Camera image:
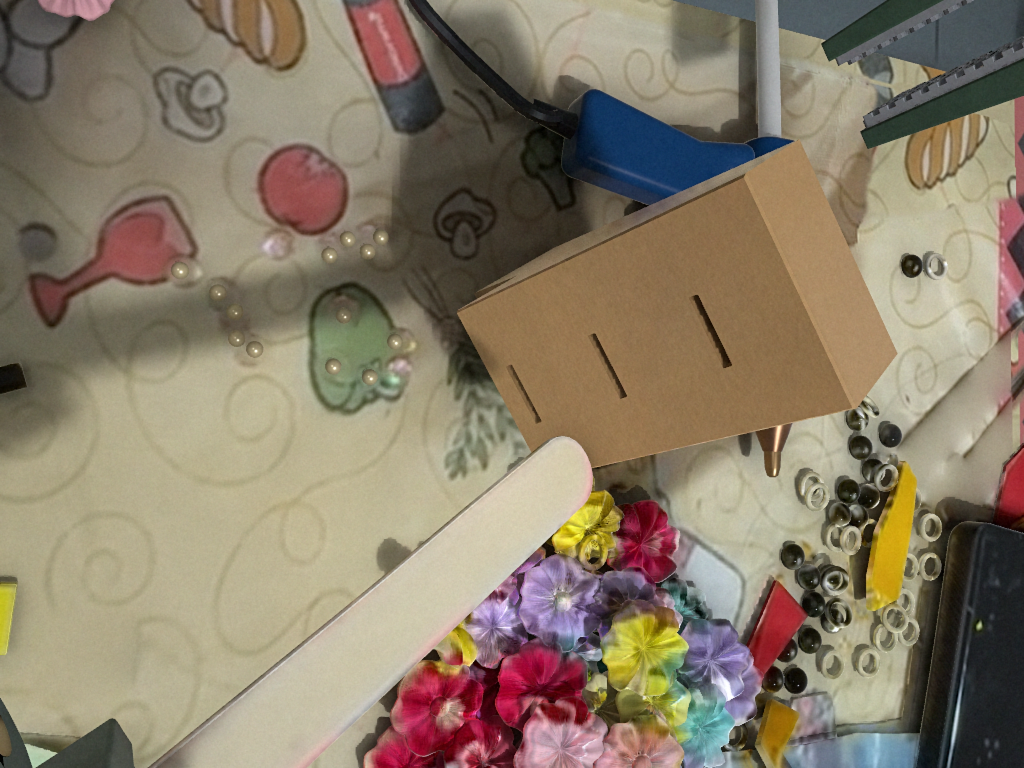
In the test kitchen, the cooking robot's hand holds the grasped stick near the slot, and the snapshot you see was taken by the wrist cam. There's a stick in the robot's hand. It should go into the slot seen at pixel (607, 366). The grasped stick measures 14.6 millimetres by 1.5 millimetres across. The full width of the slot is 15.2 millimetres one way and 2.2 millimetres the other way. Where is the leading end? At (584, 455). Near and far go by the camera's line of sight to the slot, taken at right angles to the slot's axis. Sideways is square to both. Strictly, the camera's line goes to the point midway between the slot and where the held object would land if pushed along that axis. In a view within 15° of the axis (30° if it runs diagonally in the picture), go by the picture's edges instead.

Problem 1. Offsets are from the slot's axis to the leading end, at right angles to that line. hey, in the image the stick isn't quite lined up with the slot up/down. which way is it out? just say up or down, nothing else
down
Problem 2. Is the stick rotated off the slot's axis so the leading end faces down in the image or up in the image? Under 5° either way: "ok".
ok
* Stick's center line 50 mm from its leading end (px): (415, 605)
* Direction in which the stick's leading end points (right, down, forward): [0.60, -0.42, 0.68]
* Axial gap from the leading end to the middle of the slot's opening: 18.2 mm
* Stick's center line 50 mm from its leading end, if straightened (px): (415, 606)
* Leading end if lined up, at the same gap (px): (559, 404)
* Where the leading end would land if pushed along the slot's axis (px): (631, 414)
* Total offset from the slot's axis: 11.6 mm
